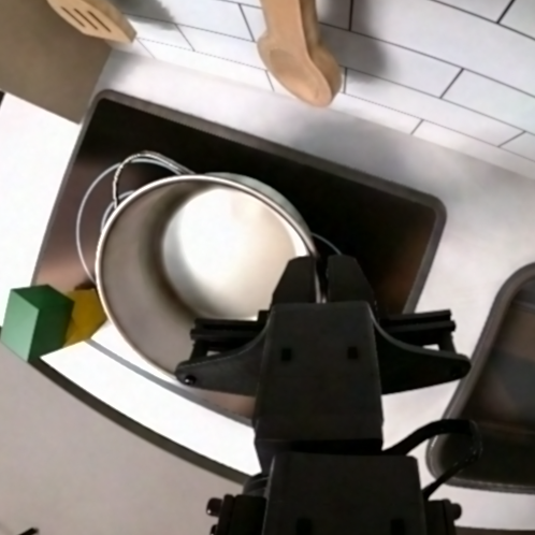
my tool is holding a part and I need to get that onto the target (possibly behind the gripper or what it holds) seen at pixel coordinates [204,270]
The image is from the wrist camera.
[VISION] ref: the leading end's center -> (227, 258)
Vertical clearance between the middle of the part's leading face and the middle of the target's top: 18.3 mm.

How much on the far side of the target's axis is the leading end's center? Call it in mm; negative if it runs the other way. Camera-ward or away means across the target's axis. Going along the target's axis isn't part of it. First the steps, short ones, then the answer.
Leading end at (227, 258), target at (204, 270)
Gap along the axis ≈ 18.3 mm
Pushed straight on, it lands at (234, 256)
Its miss has a component of 33.5 px toward the camera
Scale that way ≈ 1.45 px/mm
Offset = 33.5 / 1.45 = 23.1 mm
=> -23.1
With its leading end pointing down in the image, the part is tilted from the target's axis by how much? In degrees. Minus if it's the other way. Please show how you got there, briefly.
Leading end at (227, 258)
50 mm back along its center line: (203, 294)
If it were straight, that would be at (200, 266)
The difference has a component of 28.7 px down in the image
At about 2.04 px/mm, that's 28.7 / 2.04 = 14.1 mm
Its back end leans asin(14.1 / 50) = 16° that way, so its leading end points up in the image
=> -16
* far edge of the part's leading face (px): (161, 276)
